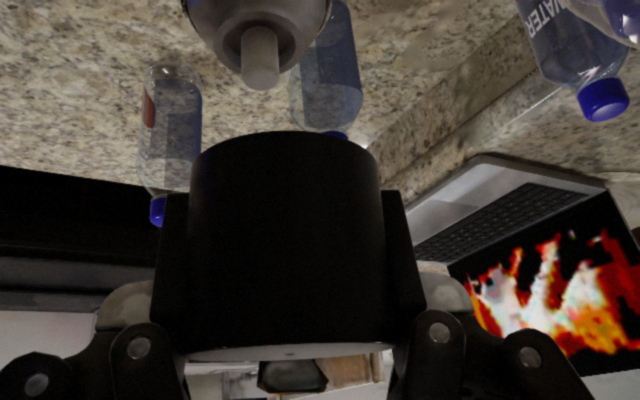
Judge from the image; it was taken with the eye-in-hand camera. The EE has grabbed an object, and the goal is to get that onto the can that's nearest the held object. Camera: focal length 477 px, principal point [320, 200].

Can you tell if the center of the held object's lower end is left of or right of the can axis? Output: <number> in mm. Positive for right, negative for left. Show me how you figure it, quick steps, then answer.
Leading end at [285, 176], can at [261, 80]
Gap along the axis ≈ 36.6 mm
Pushed straight on, it lands at [279, 73]
Its miss has a component of 18.5 px right
Scale that way ≈ 3.19 px/mm
Offset = 18.5 / 3.19 = 5.8 mm
Final answer: 5.8
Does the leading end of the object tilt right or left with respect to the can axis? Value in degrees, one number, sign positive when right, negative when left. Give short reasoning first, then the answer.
Leading end at [285, 176]
30 mm back along its center line: [288, 282]
If it were straight, that would be at [292, 280]
The difference has a component of 3.7 px left
At about 3.94 px/mm, that's 3.7 / 3.94 = 0.9 mm
Its back end leans asin(0.9 / 30) = 2° that way, so its leading end points right
Final answer: 2
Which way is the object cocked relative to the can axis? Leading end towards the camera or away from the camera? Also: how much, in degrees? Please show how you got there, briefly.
If it were straight, the object would be seen about 61° from end-on
It's seen about 65° from end-on
Its back end leans 65 - 61 = 4° away from the camera, so its leading end points towards the camera
Final answer: 4 degrees towards
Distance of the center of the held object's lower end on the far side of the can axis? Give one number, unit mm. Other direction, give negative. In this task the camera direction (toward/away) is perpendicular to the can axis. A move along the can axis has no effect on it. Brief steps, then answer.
Leading end at [285, 176], can at [261, 80]
Gap along the axis ≈ 36.6 mm
Pushed straight on, it lands at [279, 73]
Its miss has a component of 6.6 px towards the camera
Scale that way ≈ 2.12 px/mm
Offset = 6.6 / 2.12 = 3.1 mm
Final answer: -3.1
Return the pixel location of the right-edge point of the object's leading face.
[376, 174]
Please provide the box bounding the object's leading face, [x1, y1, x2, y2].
[190, 129, 377, 209]
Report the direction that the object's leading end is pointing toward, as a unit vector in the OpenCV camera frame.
[-0.05, -0.93, 0.37]
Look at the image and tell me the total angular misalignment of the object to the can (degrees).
4
